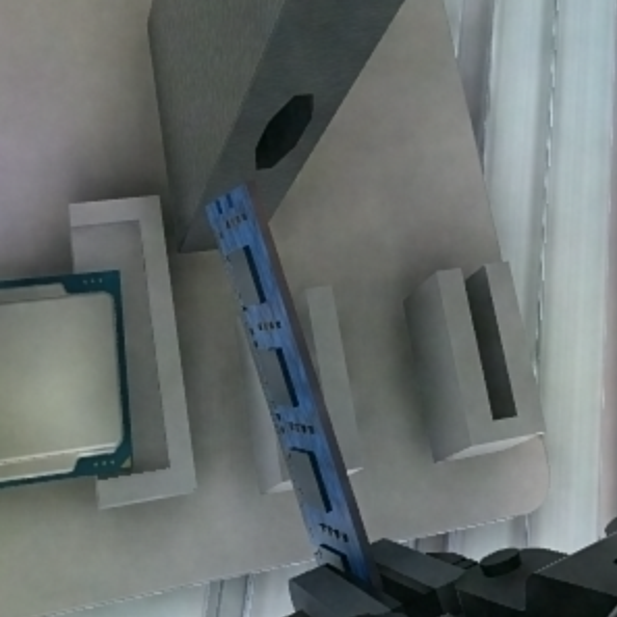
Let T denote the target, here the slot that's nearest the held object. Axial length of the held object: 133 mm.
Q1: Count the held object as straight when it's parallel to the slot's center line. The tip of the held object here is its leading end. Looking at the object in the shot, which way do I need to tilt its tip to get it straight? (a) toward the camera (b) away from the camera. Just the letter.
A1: b
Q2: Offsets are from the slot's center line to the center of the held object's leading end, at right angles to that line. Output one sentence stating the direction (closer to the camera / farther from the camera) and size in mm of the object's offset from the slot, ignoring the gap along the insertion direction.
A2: The object is 14 mm closer to the camera.
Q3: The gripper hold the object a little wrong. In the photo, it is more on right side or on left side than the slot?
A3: Left side
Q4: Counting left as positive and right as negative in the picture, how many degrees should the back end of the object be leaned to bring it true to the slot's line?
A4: 8°
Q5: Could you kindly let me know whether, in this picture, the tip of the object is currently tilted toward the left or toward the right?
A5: The tip is tilted toward the left.
